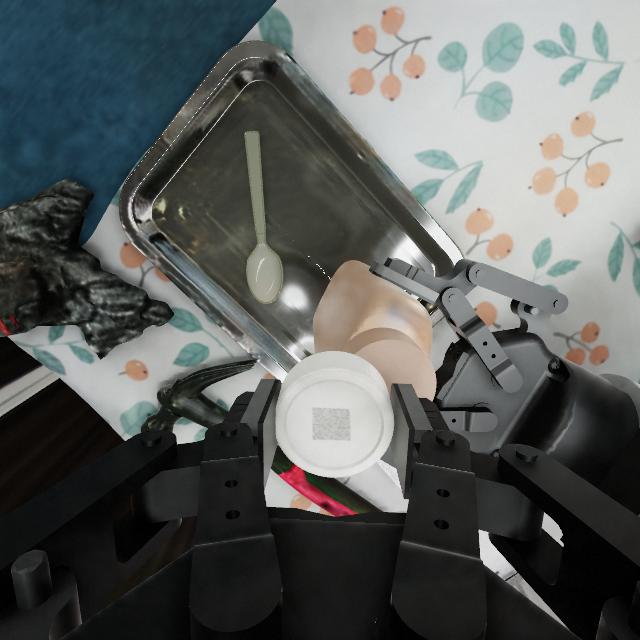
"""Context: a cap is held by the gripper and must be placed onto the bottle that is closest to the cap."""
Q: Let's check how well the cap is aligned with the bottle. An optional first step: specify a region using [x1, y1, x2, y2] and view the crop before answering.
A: [120, 200, 500, 580]
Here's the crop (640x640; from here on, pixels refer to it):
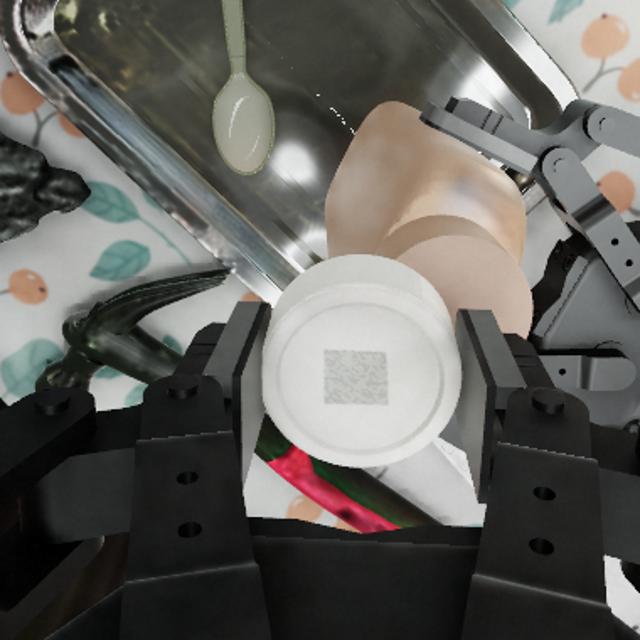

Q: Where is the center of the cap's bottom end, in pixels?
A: (360, 341)

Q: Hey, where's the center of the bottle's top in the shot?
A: (452, 313)

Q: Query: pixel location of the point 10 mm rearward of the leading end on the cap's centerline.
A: (359, 362)

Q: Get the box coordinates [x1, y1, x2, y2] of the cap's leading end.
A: [268, 254, 453, 424]

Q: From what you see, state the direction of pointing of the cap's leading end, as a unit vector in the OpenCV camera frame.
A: [0.03, -0.25, 0.97]

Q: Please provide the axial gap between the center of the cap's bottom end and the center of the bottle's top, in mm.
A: 3

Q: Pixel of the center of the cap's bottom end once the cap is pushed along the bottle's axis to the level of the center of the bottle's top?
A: (359, 336)

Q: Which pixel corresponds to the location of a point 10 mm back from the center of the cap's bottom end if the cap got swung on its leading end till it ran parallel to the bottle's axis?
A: (363, 361)

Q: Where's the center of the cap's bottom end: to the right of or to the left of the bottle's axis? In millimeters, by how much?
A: 22 mm left

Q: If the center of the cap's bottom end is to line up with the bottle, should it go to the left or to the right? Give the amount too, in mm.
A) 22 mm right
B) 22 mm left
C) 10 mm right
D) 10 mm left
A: A
